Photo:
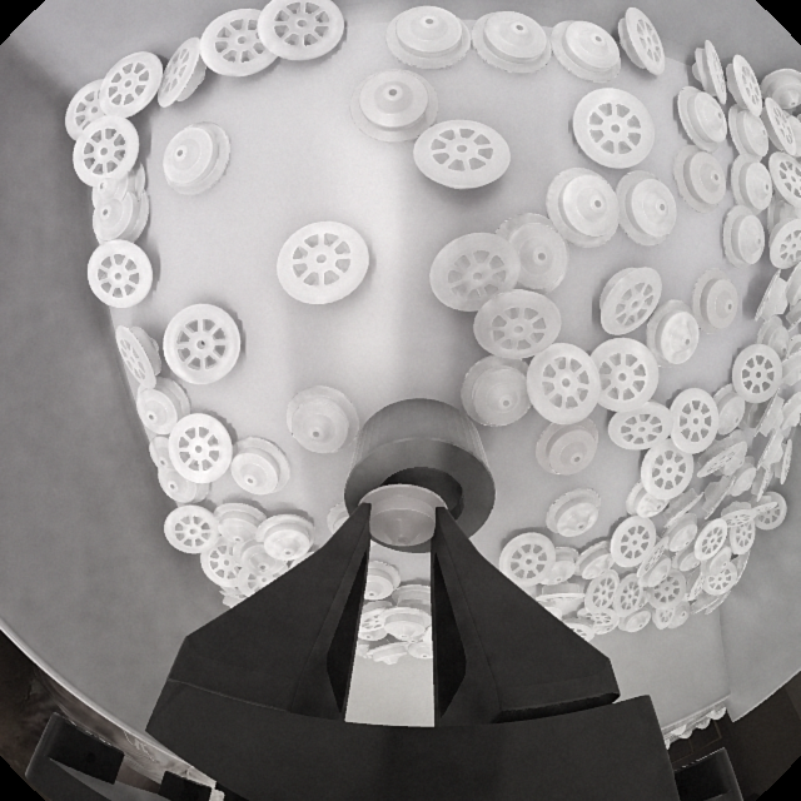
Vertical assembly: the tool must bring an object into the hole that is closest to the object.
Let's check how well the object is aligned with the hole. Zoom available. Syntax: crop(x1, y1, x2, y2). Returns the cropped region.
crop(290, 390, 500, 600)
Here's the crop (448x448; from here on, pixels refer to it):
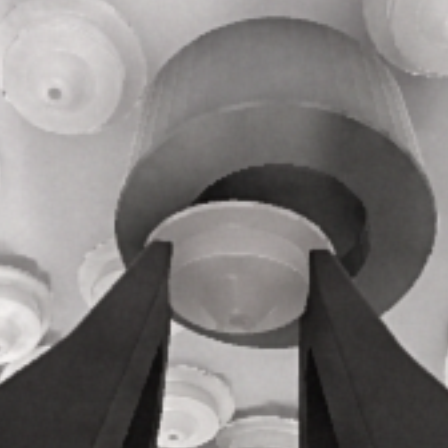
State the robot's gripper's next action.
Swing the object's tail end 12° towards the camera, pivoting on its leading end. Shift the object 5.6 mm right. Then slide it straight in.
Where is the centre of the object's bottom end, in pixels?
(239, 256)
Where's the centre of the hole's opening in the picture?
(276, 242)
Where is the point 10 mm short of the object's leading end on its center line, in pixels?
(237, 313)
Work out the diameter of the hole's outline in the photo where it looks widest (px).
191 px
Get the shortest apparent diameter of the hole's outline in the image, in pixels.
144 px
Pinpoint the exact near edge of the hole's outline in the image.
(277, 163)
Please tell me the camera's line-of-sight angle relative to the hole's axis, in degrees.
40°
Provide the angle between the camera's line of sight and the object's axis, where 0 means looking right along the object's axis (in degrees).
54°
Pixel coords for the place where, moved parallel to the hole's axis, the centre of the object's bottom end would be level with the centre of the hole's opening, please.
(240, 240)
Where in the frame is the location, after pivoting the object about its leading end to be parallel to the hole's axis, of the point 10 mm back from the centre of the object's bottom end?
(238, 303)
